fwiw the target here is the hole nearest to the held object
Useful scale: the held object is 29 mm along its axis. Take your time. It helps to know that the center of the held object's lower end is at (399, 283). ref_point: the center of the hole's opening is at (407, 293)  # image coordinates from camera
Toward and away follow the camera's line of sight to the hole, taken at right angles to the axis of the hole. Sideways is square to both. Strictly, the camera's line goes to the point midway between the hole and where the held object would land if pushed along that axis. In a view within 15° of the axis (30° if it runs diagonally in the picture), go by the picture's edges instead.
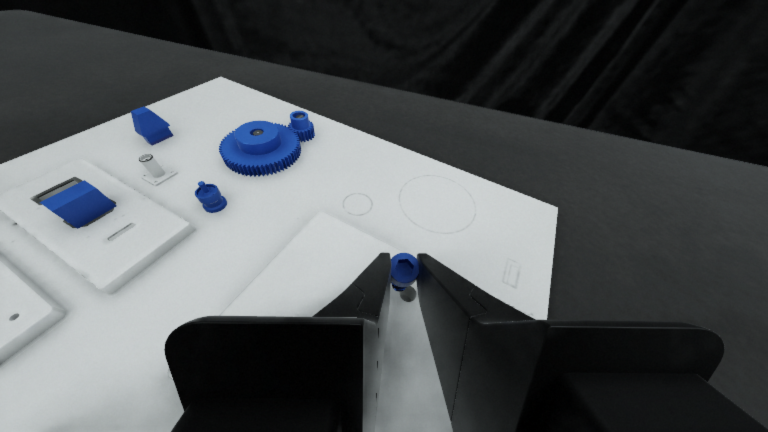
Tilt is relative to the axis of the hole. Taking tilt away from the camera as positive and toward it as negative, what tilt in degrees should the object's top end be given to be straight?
+11°

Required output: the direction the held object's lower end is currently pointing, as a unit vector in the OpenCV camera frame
[-0.02, 0.47, 0.88]

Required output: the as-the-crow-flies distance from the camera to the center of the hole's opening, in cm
14.2 cm

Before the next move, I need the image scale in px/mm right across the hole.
1.9

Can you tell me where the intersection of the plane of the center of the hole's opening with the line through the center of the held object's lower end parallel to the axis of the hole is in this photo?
(397, 290)

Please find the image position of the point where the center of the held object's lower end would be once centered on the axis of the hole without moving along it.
(410, 286)
